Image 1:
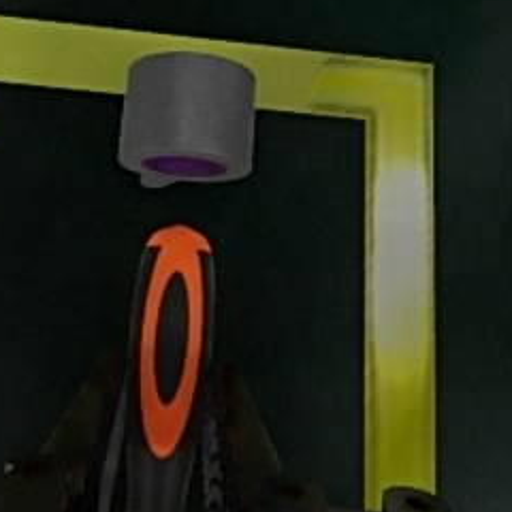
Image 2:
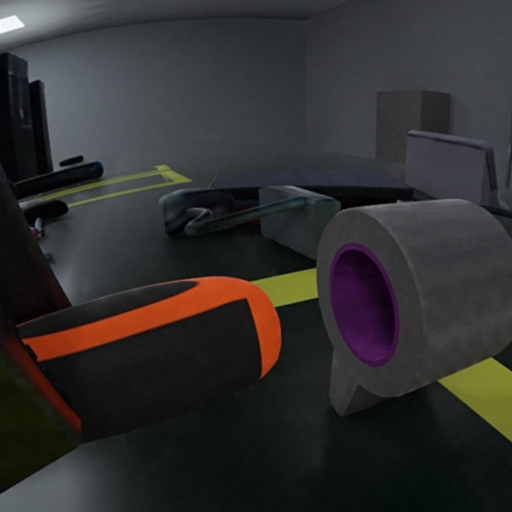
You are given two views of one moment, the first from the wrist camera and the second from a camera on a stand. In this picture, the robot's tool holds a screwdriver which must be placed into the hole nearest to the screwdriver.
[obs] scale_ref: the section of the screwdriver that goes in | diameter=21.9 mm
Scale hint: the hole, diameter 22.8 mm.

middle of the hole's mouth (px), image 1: x=184, y=167
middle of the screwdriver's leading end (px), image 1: x=180, y=225
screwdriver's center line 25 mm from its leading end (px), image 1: x=172, y=316
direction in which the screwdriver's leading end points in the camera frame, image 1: [0.09, -0.96, 0.25]
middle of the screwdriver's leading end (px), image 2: x=279, y=319
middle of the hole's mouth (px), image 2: x=360, y=305
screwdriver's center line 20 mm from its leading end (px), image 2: x=170, y=349
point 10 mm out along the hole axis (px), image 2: x=315, y=317
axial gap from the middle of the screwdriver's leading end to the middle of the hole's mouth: 17.5 mm
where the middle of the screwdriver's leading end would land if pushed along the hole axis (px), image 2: x=361, y=299
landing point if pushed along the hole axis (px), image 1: x=185, y=165

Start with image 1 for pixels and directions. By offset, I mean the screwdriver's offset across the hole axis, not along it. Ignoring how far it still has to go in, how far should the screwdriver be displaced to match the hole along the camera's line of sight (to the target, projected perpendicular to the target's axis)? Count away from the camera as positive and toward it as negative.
+1.7 mm

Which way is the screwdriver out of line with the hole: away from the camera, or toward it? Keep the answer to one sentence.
It is out of line toward the camera.

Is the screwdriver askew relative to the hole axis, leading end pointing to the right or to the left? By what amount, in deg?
0 deg

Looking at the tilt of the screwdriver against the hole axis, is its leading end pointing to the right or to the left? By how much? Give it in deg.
0 deg

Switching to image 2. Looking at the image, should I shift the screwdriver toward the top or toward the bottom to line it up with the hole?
Shift it toward the bottom of the image.

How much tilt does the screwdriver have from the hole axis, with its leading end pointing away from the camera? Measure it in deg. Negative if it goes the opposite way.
0
